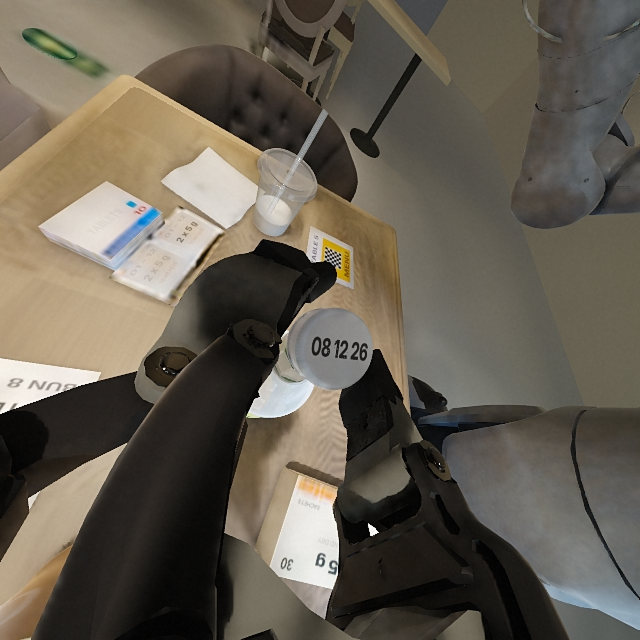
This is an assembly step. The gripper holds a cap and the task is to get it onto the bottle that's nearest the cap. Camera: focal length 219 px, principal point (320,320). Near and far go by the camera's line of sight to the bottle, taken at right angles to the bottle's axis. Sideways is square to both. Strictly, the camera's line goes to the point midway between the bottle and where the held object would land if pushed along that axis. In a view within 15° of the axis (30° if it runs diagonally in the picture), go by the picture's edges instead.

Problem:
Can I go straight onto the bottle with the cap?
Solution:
No. Swing the cap's rear end 11.7° up in the image and 19.8° away from the camera, pivoting on its leading end. Then push it straight on.
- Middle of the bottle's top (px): (306,350)
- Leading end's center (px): (321,344)
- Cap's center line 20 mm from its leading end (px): (336,348)
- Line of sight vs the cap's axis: 17.1°
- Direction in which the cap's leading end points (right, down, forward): [-0.28, 0.03, 0.96]
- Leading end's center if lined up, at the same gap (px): (320,342)
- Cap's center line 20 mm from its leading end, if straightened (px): (345,330)
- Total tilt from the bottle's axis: 22.9°
